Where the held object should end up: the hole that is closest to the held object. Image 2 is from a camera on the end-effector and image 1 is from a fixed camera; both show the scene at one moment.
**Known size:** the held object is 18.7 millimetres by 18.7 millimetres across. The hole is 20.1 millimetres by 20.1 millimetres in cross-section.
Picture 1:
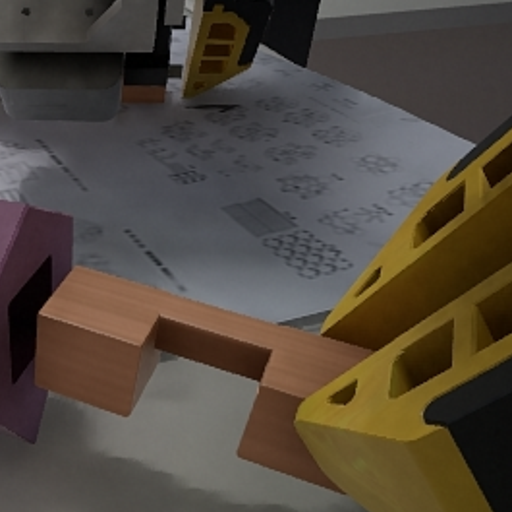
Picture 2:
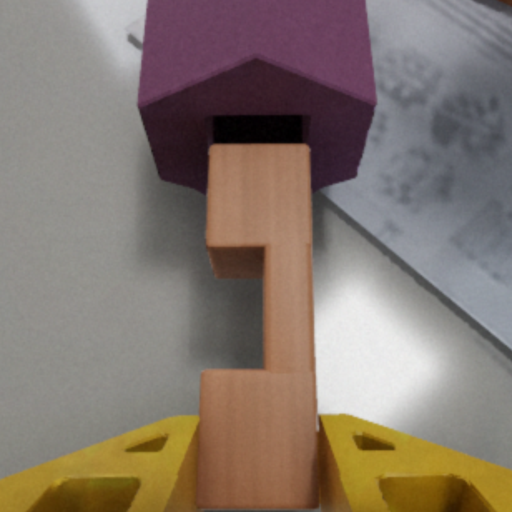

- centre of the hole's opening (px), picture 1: [31, 319]
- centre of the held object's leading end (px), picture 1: [53, 324]
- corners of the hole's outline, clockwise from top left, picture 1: [51, 252], [52, 332], [12, 387], [7, 304]
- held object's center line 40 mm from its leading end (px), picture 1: [250, 388]
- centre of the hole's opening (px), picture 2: [257, 146]
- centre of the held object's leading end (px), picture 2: [260, 166]
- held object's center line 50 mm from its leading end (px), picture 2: [258, 429]
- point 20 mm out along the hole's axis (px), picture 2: [258, 235]
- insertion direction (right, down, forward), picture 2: [-0.01, -0.91, 0.41]
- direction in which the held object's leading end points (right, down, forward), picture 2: [0.00, -0.94, 0.35]
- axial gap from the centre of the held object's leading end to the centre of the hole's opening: 5 mm
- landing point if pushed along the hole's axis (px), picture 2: [259, 147]
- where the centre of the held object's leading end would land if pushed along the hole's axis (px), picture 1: [32, 319]
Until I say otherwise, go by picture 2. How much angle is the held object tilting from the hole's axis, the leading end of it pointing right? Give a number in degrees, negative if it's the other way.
0.7
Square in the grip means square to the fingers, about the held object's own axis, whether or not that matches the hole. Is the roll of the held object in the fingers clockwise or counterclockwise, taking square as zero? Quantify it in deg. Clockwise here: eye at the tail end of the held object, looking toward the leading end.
clockwise, 0.1 degrees
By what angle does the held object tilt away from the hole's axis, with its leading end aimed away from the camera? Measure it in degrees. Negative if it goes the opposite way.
-3.9
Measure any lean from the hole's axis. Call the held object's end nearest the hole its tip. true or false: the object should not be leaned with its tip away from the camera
false
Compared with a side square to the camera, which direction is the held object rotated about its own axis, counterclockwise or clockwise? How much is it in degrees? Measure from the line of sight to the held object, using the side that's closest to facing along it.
counterclockwise, 1.0 degrees
